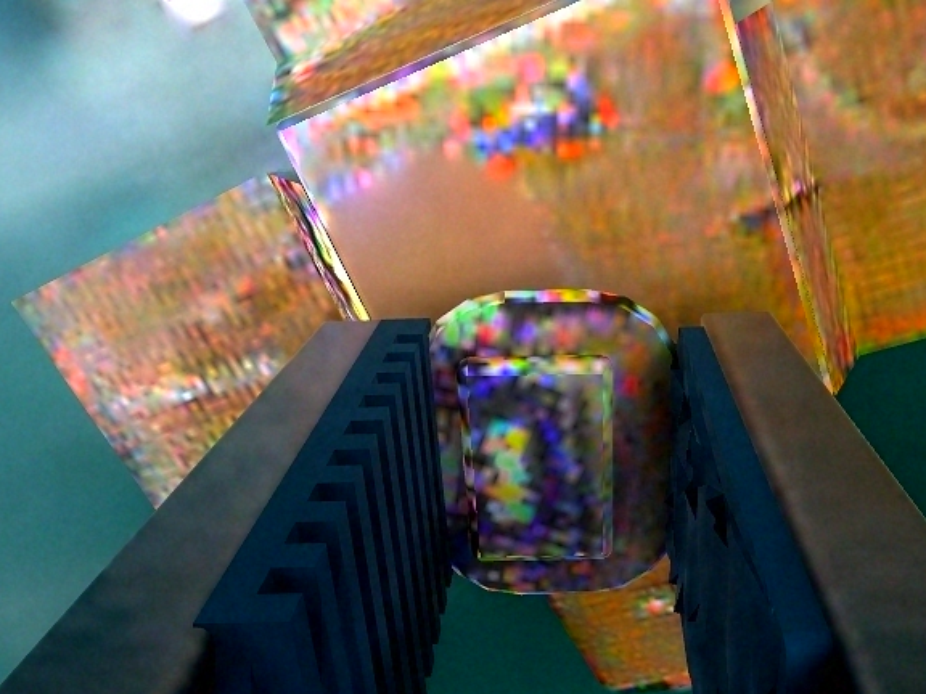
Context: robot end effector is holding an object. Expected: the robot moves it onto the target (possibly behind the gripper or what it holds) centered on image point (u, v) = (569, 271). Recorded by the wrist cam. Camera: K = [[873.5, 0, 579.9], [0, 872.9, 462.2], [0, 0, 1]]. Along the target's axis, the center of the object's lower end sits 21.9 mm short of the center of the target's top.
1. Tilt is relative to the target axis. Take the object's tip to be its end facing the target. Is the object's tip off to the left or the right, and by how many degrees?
The left, 3°
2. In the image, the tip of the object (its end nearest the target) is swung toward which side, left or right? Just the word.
left
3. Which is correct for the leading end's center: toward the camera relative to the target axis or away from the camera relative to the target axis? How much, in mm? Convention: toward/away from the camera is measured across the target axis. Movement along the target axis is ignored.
9.9 mm away
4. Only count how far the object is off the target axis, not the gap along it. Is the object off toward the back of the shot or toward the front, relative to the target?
Toward the back
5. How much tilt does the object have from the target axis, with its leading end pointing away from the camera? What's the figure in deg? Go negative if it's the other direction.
+2
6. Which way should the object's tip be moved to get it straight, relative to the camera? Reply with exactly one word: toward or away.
toward
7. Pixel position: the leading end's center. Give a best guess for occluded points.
(551, 451)
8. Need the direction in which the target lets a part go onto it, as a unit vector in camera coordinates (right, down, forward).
[0.04, -0.47, 0.88]
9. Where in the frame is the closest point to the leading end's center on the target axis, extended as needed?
(555, 343)
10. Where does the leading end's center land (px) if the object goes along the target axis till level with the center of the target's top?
(566, 361)
